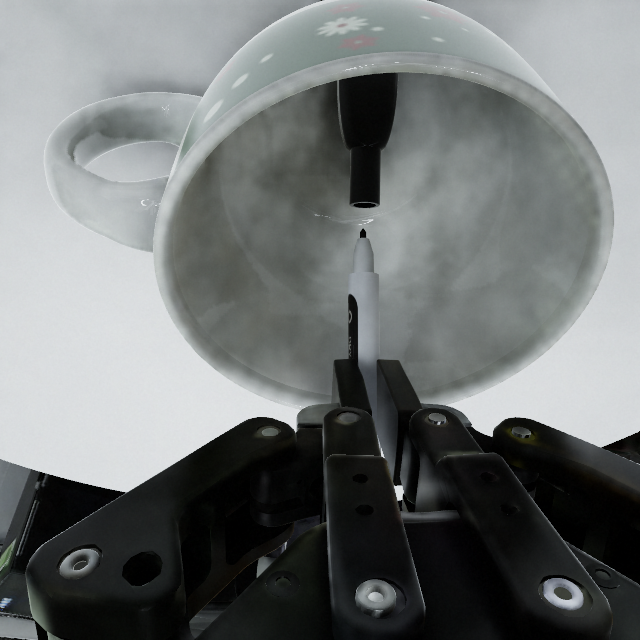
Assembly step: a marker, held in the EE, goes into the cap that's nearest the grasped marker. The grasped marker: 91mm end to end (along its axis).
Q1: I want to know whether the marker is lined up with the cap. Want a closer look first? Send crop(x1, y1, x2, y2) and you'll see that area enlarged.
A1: crop(290, 180, 460, 350)
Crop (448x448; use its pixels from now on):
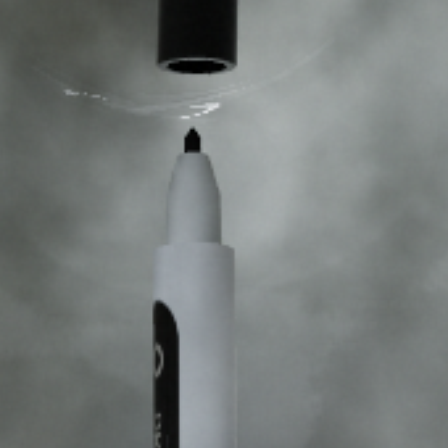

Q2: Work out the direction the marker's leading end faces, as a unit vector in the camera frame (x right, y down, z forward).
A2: [0.00, -0.99, 0.14]

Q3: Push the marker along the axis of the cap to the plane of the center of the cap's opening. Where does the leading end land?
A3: (193, 63)

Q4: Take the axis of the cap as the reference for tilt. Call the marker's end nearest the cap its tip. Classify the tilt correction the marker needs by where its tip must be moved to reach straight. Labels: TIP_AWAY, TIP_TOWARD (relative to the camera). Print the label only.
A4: TIP_TOWARD

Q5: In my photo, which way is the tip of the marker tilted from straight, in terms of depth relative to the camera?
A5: Away from the camera

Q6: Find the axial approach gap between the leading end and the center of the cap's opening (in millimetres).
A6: 7.7 mm

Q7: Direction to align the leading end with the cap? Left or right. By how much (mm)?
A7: right, 0.3 mm

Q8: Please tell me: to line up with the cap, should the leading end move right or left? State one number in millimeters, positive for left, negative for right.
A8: -0.3

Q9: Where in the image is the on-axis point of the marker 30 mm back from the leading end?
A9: (194, 364)

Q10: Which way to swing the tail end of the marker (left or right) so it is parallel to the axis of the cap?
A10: left

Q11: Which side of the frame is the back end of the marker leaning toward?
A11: Right

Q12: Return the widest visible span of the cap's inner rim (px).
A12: 59 px

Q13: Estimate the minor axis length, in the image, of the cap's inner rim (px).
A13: 14 px

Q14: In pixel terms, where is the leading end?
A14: (192, 125)

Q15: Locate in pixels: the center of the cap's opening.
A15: (196, 66)

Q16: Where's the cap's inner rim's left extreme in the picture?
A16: (166, 66)
